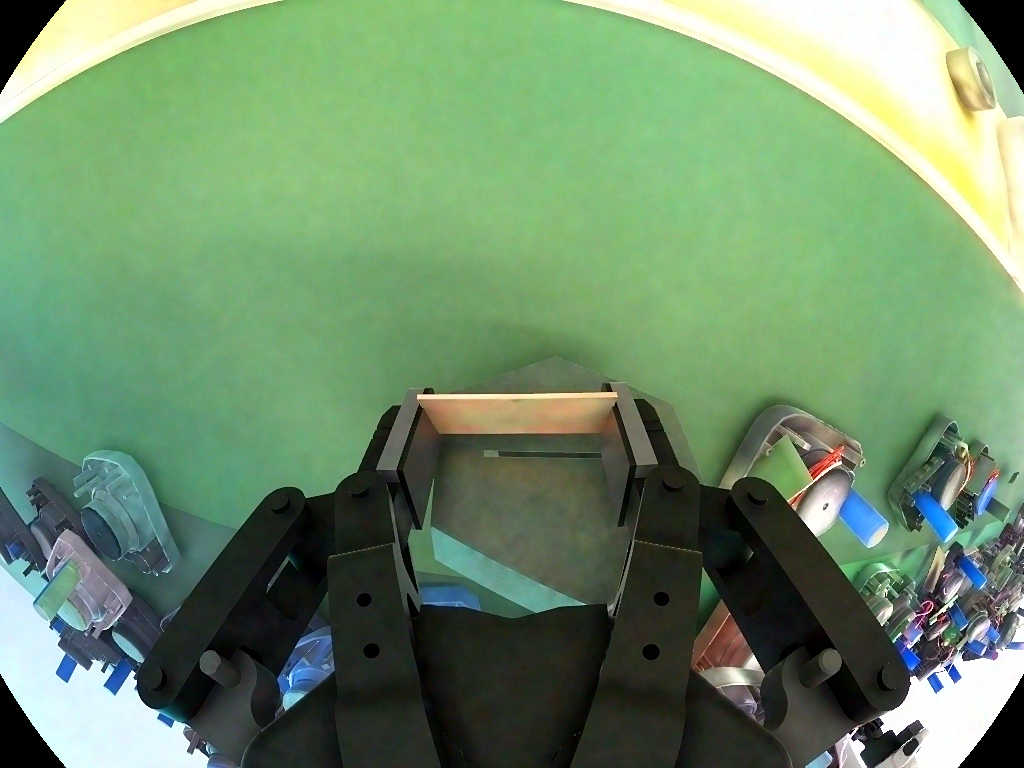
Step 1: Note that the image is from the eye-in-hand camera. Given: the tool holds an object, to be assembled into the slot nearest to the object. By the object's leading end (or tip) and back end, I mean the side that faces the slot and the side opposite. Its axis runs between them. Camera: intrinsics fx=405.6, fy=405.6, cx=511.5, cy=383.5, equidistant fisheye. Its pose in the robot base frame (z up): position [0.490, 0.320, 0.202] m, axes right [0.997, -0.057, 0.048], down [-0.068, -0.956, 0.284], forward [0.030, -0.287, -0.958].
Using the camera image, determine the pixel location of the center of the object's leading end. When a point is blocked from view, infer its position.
[518, 432]

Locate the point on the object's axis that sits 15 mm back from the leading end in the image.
[515, 413]

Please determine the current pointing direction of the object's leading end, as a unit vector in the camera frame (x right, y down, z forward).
[0.08, 0.46, 0.89]

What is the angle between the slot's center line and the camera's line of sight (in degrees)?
40.2°

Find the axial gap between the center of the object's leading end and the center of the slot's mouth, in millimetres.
11.7 mm

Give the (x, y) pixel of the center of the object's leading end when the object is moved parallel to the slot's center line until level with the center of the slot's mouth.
[514, 455]

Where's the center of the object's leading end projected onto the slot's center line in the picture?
[584, 432]

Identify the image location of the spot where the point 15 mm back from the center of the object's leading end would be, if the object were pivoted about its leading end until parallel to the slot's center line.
[524, 397]

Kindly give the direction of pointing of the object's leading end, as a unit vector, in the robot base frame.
[0.08, -0.70, -0.71]

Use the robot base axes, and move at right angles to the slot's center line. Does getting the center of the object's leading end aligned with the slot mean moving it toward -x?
No

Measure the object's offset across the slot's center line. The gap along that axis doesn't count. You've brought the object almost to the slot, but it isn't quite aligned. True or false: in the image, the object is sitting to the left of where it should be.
True

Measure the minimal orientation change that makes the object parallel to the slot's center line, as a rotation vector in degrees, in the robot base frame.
[-19, 8, -10]

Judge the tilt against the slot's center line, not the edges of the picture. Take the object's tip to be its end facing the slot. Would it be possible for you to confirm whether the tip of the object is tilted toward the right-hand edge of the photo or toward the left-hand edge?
It is tilted toward the right-hand edge.

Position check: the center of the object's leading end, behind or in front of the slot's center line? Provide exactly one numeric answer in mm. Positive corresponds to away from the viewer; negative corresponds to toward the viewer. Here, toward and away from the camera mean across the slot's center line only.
-7.0

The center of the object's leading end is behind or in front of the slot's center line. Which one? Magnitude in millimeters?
In front, 7.0 mm

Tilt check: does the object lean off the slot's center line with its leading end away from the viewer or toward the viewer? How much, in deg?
Away, 22.5°

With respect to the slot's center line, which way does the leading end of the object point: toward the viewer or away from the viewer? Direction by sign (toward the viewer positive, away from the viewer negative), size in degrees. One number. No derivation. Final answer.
-22.5

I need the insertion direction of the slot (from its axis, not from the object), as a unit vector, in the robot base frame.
[-0.14, -0.89, -0.44]

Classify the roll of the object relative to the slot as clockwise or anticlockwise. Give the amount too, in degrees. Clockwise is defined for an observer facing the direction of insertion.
Clockwise, 3.8°

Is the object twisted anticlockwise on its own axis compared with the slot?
No

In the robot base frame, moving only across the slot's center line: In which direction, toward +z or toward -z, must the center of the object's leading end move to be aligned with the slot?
-z

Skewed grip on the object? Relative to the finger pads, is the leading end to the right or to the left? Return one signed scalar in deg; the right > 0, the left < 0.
1.8
